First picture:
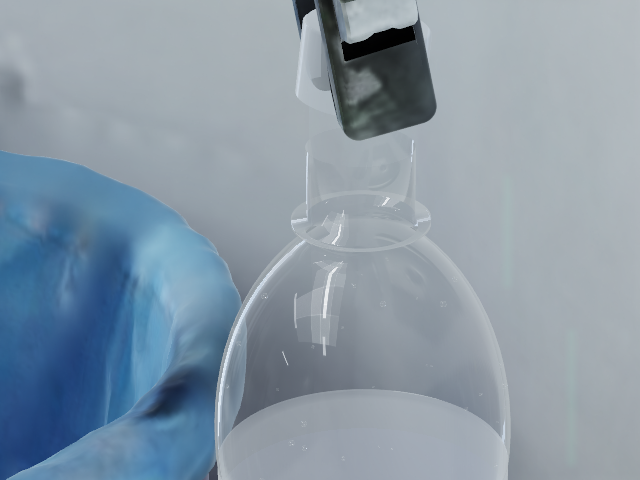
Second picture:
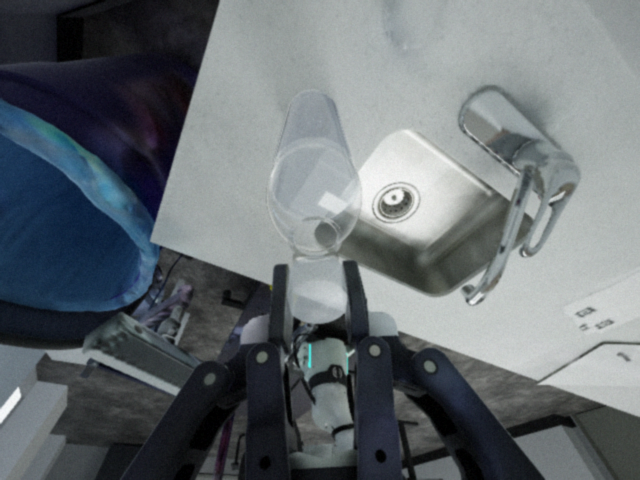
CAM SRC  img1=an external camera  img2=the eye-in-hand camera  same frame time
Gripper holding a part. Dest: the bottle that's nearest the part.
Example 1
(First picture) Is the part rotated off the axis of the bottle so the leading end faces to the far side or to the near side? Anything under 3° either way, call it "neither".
neither
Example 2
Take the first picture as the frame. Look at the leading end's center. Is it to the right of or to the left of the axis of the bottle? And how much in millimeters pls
0 mm
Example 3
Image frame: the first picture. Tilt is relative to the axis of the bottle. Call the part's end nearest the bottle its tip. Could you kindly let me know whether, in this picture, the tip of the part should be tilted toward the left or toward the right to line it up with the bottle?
The tip should be tilted toward the right.
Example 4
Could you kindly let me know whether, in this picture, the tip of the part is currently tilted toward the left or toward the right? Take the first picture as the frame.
The tip is tilted toward the left.
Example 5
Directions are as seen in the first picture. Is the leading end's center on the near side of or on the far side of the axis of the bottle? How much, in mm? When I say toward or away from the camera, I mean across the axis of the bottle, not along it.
Near side, 1 mm
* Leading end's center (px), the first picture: [359, 97]
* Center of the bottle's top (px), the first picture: [360, 215]
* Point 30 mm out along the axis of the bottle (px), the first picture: [360, 95]
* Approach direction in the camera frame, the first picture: [0.01, 0.91, 0.41]
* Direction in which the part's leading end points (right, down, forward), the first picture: [-0.11, 0.91, 0.39]
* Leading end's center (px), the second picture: [317, 277]
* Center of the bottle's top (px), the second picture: [315, 240]
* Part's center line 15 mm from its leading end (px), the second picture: [318, 299]
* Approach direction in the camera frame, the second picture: [-0.03, -0.64, 0.77]
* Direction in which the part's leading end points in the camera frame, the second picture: [-0.03, -0.54, 0.84]
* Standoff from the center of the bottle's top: 30 mm
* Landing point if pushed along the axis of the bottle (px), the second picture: [316, 240]
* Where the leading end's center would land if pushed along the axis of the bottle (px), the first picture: [360, 216]
